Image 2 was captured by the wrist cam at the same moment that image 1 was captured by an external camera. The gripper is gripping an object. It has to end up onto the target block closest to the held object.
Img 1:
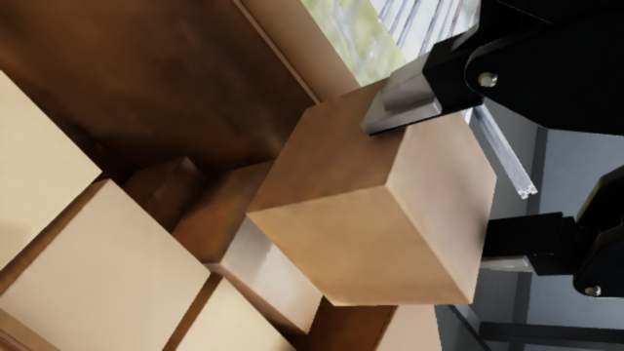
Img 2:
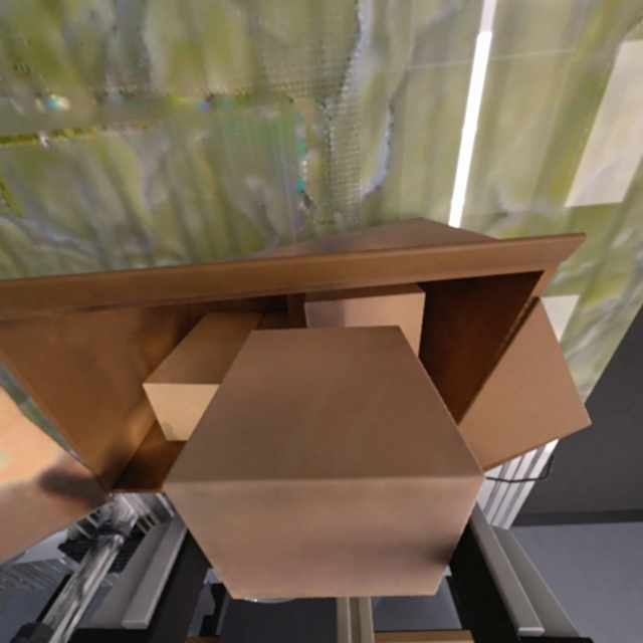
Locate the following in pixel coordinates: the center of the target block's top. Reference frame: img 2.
(300, 307)
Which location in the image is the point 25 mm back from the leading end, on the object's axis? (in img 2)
(329, 432)
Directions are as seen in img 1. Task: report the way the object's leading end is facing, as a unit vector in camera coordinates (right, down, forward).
[-0.74, 0.15, 0.66]
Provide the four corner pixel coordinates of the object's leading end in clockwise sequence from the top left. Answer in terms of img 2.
(250, 329), (401, 324), (388, 425), (270, 428)
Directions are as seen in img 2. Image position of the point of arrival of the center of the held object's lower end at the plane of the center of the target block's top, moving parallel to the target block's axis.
(325, 302)
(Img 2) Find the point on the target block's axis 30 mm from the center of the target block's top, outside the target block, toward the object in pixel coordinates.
(297, 327)
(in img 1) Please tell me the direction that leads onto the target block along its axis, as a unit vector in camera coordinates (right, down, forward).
[-0.73, 0.15, 0.66]
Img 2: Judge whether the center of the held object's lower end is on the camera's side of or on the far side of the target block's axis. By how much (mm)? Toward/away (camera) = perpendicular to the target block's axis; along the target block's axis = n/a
Camera's side, 5.6 mm
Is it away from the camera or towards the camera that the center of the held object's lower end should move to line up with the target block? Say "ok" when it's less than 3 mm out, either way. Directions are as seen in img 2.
Away
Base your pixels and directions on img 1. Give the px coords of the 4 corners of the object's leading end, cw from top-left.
(306, 108), (375, 201), (333, 306), (241, 211)
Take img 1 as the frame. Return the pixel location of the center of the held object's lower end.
(319, 205)
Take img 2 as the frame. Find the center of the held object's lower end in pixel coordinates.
(328, 383)
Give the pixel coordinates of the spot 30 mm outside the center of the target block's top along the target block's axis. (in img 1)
(203, 198)
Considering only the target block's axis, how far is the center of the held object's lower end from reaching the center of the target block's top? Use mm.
86.6 mm
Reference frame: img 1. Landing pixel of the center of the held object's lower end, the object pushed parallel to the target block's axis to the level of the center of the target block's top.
(197, 223)
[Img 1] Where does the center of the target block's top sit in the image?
(169, 205)
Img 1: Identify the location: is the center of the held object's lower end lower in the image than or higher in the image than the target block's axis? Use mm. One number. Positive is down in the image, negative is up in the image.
11.7
